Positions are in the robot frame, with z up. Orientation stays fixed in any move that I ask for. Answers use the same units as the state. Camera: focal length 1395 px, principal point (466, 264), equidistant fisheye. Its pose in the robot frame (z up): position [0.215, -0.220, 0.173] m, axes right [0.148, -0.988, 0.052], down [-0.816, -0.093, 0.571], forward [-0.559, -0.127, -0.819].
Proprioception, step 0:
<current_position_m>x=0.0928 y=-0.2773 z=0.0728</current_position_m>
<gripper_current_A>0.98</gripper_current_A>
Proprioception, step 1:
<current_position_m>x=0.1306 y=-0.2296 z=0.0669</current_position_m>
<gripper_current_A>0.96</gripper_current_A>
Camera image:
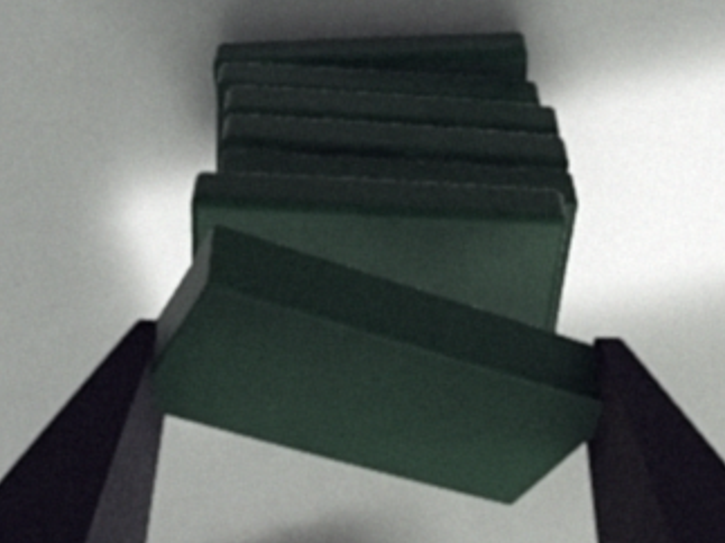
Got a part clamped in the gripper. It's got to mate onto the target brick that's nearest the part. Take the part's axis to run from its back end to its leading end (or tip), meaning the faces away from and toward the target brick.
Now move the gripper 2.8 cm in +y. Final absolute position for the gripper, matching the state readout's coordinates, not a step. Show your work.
Now at x=0.1306 y=-0.2296 z=0.0669
Move by x=0.0000 y=0.0280 z=0.0000
x: 0.1306 + 0.0000 = 0.1306
y: -0.2296 + 0.0280 = -0.2016
z: 0.0669 + 0.0000 = 0.0669
Final answer: x=0.1306 y=-0.2016 z=0.0669
